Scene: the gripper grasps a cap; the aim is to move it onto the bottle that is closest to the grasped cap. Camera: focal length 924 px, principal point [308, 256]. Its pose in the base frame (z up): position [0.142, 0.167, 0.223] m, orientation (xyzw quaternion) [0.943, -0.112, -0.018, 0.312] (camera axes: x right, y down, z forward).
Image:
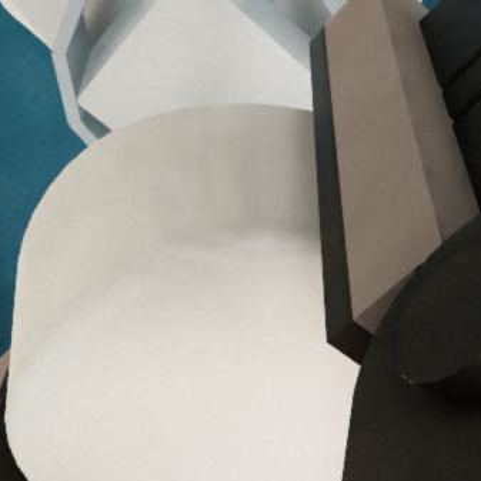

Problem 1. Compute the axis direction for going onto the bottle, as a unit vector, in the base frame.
[0.00, 0.00, -1.00]
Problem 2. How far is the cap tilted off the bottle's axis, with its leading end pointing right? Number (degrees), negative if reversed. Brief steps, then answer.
Leading end at [245, 288]
10 mm back along its center line: [258, 384]
If it were straight, that would be at [242, 374]
The difference has a component of 16.9 px right
At about 13.83 px/mm, that's 16.9 / 13.83 = 1.2 mm
Its back end leans asin(1.2 / 10) = 7° that way, so its leading end points left
So: -7
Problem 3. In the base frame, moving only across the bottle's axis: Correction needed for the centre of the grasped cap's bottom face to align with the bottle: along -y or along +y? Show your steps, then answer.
Move right ≈ -4.5 mm, along [0.94, -0.33, 0.00]
Move farther from the camera ≈ -3.4 mm, along [-0.33, -0.94, 0.00]
y: -4.5 × -0.33 + -3.4 × -0.94 = 4.7 mm
So: +y
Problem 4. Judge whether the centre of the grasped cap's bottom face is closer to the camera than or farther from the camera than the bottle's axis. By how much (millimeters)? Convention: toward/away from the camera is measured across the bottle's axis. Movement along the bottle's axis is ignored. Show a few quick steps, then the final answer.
Leading end at [245, 288], bottle at [209, 81]
Gap along the axis ≈ 30.0 mm
Pushed straight on, it lands at [250, 113]
Its miss has a component of 28.8 px farther from the camera
Scale that way ≈ 8.59 px/mm
Offset = 28.8 / 8.59 = 3.4 mm
So: farther, 3.4 mm
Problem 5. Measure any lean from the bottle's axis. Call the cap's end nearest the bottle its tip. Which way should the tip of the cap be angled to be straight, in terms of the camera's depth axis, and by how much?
Away from the camera, 6°
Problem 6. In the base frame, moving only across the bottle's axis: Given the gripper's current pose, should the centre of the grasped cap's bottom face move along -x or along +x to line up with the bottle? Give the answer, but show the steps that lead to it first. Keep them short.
Move right ≈ -4.5 mm, along [0.94, -0.33, 0.00]
Move farther from the camera ≈ -3.4 mm, along [-0.33, -0.94, 0.00]
x: -4.5 × 0.94 + -3.4 × -0.33 = -3.1 mm
So: -x
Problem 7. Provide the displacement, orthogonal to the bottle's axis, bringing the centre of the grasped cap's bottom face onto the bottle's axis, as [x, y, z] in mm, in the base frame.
[-3.1, 4.7, 0.0]
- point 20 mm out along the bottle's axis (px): [198, 183]
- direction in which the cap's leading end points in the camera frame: [-0.14, -0.68, 0.72]
